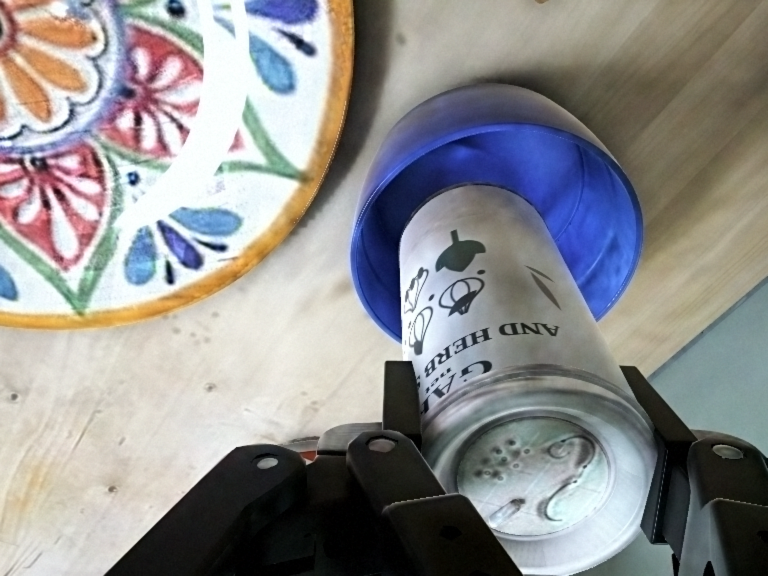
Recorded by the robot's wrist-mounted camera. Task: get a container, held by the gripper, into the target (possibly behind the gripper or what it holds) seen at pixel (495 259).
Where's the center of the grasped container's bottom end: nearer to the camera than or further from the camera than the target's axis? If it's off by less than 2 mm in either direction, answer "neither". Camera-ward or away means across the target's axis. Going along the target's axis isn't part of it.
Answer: nearer
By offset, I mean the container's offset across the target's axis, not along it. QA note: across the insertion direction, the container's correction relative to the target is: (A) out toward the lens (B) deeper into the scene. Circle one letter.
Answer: B
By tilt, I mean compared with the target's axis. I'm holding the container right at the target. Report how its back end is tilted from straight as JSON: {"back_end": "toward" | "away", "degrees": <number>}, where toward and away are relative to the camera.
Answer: {"back_end": "toward", "degrees": 10}
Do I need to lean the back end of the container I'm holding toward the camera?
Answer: No.
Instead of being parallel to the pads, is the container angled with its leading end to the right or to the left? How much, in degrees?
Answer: right, 1°
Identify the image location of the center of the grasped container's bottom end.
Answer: [474, 254]
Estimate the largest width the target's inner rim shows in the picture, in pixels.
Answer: 283 px
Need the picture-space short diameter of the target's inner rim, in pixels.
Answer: 226 px
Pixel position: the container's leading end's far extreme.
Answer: [490, 319]
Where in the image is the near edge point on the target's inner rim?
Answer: [468, 136]
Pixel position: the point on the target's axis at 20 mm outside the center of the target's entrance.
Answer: [504, 293]
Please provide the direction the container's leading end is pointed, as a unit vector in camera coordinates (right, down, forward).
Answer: [0.01, -0.46, 0.89]
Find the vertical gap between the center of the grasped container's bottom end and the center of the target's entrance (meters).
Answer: 0.024 m
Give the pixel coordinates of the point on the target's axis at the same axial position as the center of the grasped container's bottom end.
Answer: [506, 301]
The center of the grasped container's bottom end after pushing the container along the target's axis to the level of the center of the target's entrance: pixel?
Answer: [465, 214]
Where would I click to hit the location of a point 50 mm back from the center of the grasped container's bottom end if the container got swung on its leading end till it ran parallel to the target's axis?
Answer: [496, 359]
